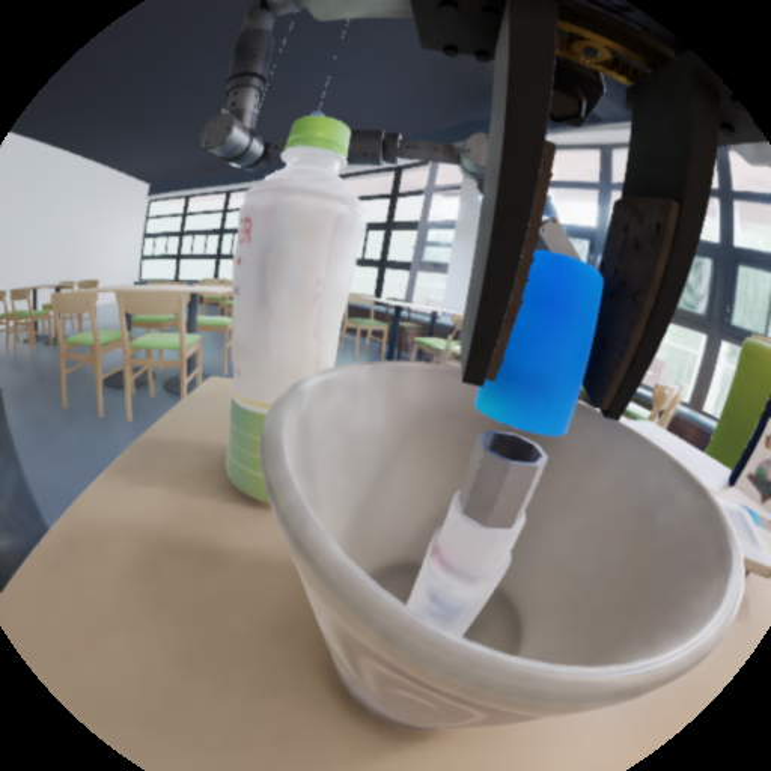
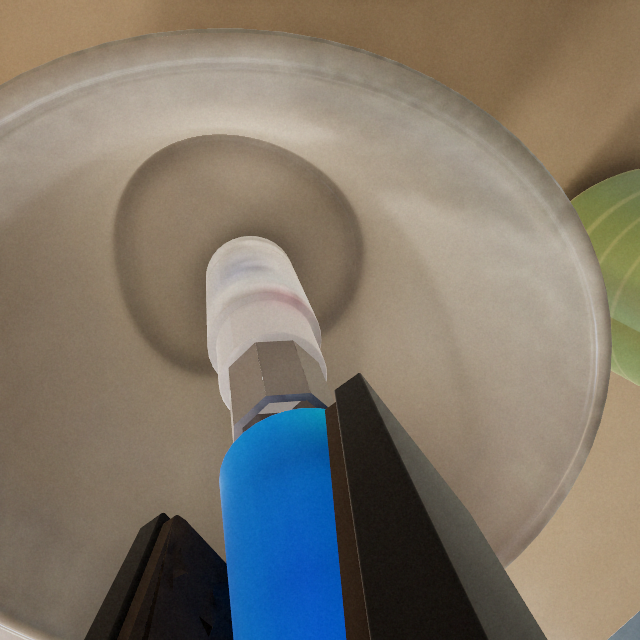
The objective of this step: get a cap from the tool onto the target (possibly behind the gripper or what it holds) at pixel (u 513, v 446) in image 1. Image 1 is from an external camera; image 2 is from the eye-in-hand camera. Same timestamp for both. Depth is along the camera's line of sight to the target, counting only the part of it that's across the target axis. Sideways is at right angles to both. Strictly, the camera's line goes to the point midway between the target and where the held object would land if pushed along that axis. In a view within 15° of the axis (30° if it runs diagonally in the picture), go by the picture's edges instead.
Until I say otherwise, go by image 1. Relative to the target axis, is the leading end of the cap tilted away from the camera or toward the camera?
toward
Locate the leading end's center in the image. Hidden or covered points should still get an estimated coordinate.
(520, 417)
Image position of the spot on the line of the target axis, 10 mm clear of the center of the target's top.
(525, 409)
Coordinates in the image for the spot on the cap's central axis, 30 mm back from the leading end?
(550, 295)
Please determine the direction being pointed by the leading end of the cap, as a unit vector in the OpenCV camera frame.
[-0.20, 0.96, 0.21]
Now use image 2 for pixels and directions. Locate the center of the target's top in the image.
(287, 439)
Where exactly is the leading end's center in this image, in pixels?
(298, 469)
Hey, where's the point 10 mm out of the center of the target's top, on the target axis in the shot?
(297, 479)
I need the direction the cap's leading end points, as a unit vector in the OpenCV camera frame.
[-0.22, -0.48, 0.85]
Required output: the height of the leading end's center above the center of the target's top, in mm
7.9 mm
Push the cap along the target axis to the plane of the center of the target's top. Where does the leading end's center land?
(290, 438)
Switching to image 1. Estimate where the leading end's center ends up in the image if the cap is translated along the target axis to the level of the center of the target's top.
(511, 446)
